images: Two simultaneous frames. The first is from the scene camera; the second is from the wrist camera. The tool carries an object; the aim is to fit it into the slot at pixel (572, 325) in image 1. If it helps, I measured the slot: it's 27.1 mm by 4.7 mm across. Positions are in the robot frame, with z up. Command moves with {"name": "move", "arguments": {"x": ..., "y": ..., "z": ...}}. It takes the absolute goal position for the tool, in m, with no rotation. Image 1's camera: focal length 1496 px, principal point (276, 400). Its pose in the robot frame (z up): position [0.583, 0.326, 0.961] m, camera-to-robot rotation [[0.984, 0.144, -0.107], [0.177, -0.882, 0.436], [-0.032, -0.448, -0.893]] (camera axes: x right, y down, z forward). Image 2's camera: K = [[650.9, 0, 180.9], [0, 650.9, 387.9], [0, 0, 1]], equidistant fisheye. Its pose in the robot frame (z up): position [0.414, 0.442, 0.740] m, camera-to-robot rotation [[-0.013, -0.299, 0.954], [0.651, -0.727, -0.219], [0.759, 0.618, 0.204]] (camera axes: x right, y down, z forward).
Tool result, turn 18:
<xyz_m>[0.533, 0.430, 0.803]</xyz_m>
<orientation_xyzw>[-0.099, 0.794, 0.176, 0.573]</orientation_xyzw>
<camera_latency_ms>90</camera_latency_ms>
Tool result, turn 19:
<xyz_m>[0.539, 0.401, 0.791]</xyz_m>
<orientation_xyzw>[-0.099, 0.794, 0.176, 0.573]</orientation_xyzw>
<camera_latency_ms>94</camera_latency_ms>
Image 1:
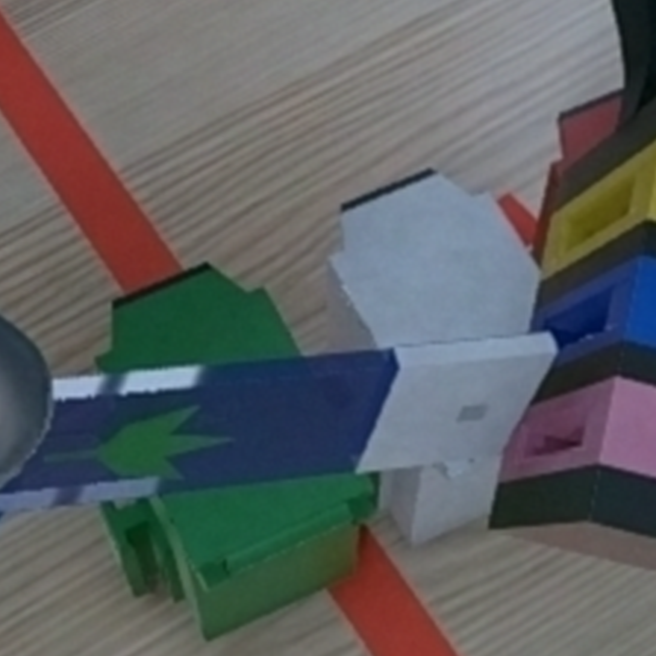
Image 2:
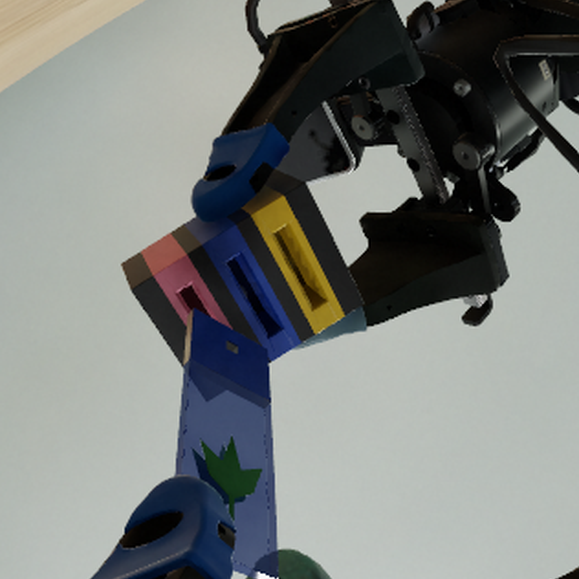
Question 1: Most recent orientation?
[-0.099, 0.794, 0.176, 0.573]

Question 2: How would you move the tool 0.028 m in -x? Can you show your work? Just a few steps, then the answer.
Now at [0.539, 0.401, 0.791]
Move by [-0.028, 0.000, 0.000]
x: 0.539 - 0.028 = 0.511
y: 0.401 + 0.000 = 0.401
z: 0.791 + 0.000 = 0.791
Final answer: {"name": "move", "arguments": {"x": 0.511, "y": 0.401, "z": 0.791}}
